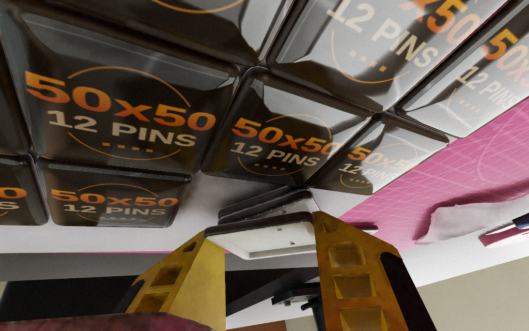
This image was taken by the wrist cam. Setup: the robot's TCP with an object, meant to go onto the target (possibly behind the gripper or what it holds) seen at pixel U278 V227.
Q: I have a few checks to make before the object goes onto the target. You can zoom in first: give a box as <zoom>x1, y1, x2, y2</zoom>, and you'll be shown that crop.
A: <zoom>140, 71, 400, 331</zoom>
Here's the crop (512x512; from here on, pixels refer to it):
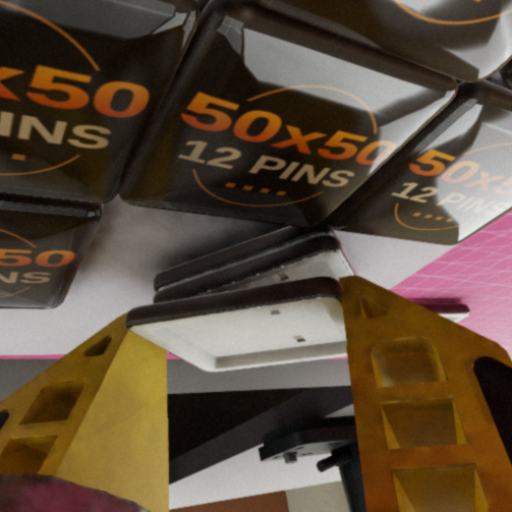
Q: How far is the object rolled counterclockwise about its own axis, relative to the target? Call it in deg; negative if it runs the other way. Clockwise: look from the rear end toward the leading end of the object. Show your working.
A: Across its leading end, its midline runs from (175, 329) to (348, 304)
Matched to the target, that would run from (177, 330) to (347, 303)
So it's rolled about 2° clockwise
Final answer: -2
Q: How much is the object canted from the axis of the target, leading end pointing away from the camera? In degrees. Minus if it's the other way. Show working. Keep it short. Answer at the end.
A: If it were straight, the object would be seen about 70° from end-on
It's seen about 72° from end-on
Its rear end leans 72 - 70 = 2° away from the camera, so its leading end points toward the camera
Final answer: -2
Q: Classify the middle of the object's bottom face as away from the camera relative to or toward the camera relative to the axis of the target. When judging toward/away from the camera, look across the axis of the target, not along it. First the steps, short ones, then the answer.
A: Leading end at (258, 317), target at (272, 309)
Gap along the axis ≈ 5.0 mm
Pushed straight on, it lands at (254, 299)
Its miss has a component of 13.2 px toward the camera
Scale that way ≈ 1.35 px/mm
Offset = 13.2 / 1.35 = 9.8 mm
Final answer: toward
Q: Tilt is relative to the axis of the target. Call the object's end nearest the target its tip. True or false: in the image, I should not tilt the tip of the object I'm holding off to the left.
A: False
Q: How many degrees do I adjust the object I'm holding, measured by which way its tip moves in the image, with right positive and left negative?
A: -8°
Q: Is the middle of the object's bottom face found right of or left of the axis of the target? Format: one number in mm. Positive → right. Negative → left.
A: -4.3
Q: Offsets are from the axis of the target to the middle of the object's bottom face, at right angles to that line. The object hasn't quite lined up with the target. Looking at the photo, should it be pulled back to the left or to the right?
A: It should be pulled back to the right.
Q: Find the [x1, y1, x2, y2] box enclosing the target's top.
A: [146, 245, 374, 353]
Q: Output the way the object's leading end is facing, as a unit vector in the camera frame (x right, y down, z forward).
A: [-0.03, -0.84, 0.55]
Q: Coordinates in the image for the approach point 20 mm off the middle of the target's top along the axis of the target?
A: (288, 382)
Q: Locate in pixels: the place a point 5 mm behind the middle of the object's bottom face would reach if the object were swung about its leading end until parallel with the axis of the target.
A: (261, 336)
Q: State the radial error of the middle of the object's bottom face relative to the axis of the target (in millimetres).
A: 10.7 mm
